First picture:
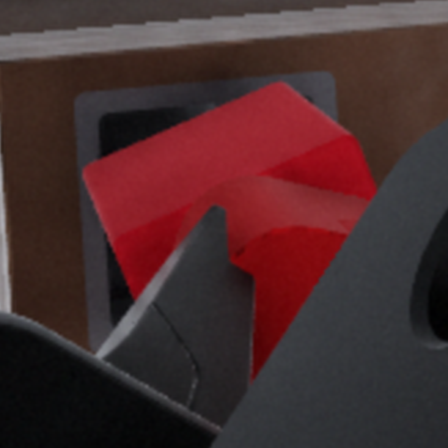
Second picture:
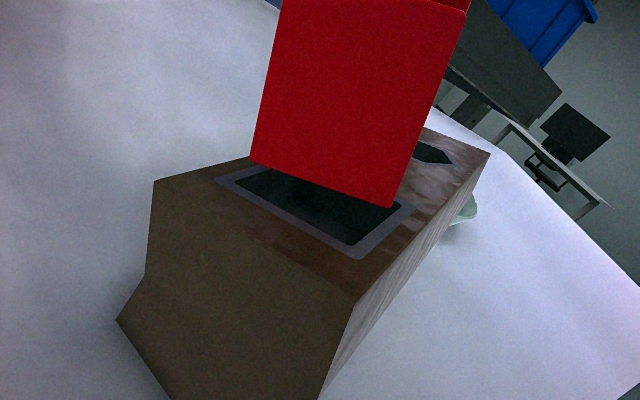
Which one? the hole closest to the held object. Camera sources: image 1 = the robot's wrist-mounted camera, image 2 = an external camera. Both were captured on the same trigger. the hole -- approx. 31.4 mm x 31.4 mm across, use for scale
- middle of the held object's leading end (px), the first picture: (223, 222)
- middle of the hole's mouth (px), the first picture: (213, 211)
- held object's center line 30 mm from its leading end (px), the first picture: (270, 288)
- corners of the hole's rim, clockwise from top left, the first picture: (97, 113), (314, 94), (325, 306), (111, 331)
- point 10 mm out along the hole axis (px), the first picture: (226, 230)
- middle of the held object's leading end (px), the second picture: (331, 162)
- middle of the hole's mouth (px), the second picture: (324, 194)
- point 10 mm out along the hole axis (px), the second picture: (335, 156)
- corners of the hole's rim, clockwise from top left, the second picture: (231, 181), (305, 158), (403, 205), (351, 247)
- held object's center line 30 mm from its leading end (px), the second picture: (372, 29)
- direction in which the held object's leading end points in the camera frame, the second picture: [-0.27, 0.87, 0.42]
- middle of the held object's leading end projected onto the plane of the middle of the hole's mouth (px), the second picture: (321, 193)
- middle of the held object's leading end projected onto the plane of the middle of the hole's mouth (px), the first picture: (212, 207)

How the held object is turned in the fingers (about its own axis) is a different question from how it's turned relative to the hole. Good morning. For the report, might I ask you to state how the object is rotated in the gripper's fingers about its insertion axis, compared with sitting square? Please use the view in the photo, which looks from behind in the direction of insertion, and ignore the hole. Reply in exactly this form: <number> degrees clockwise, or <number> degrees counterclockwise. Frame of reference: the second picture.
35 degrees clockwise

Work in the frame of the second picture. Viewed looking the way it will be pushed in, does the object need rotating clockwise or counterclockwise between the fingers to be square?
counterclockwise

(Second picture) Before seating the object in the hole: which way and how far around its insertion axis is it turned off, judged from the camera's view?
counterclockwise 19°

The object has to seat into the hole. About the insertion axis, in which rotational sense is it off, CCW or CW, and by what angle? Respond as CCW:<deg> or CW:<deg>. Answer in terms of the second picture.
CCW:19

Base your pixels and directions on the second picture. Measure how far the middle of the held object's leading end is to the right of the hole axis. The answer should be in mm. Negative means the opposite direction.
-0.6

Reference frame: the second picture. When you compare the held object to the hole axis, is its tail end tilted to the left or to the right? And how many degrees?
0°

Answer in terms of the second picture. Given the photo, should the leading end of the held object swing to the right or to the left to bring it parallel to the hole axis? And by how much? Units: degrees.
0°
